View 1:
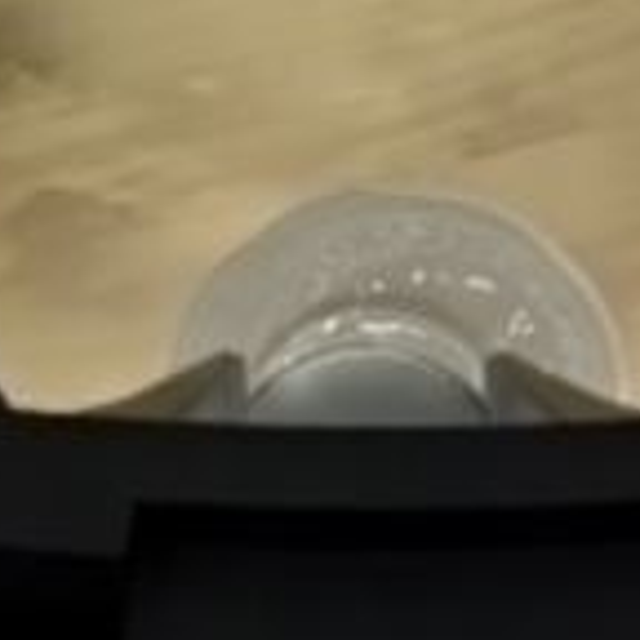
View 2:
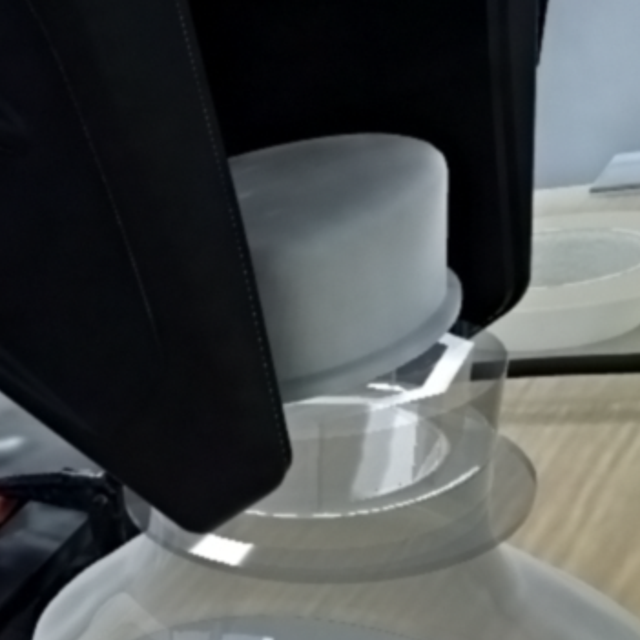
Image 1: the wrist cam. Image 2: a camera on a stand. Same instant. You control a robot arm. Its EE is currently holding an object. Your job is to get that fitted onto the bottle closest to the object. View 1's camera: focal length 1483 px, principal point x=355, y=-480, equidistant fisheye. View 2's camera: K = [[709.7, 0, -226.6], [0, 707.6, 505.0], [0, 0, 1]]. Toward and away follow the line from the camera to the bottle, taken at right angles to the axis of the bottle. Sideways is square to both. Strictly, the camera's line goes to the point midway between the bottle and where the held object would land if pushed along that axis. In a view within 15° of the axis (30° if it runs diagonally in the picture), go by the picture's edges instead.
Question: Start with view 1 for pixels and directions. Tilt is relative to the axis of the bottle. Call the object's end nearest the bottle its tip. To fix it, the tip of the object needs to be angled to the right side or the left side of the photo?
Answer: It needs to be angled to the right side.
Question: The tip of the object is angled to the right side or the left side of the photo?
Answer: It is angled to the left side.
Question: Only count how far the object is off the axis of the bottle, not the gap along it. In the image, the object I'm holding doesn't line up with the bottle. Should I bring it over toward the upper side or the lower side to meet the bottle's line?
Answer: upper
